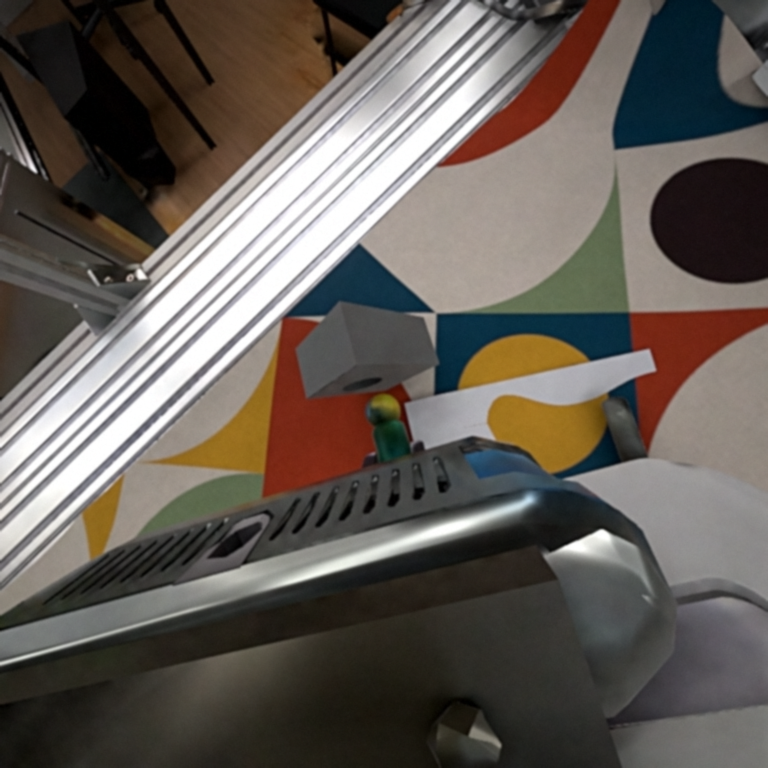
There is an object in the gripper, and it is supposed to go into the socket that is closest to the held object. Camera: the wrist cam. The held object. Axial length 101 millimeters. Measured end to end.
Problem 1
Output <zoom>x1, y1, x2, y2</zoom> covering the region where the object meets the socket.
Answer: <zoom>300, 340, 440, 480</zoom>
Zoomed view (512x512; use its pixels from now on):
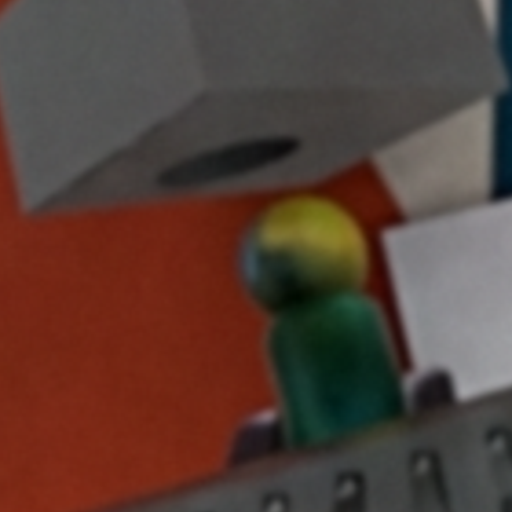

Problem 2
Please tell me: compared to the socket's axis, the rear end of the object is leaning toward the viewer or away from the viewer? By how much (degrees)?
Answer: 7° toward

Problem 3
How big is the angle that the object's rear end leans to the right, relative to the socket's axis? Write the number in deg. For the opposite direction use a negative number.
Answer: 1

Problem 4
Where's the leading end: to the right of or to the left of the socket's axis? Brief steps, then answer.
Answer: Leading end at [285, 202], socket at [229, 162]
Gap along the axis ≈ 11.3 mm
Pushed straight in, it lands at [271, 151]
Its miss has a component of 43.3 px to the right
Scale that way ≈ 4.77 px/mm
Offset = 43.3 / 4.77 = 9.1 mm
Answer: right

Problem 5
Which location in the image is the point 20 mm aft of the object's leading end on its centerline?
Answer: [312, 294]

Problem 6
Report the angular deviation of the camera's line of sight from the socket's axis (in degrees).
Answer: 77

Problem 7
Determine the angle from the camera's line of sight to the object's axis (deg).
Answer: 74

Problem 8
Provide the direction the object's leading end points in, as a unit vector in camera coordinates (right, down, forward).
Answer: [-0.28, -0.91, 0.31]

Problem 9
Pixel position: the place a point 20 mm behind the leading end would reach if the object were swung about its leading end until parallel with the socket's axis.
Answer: [311, 296]
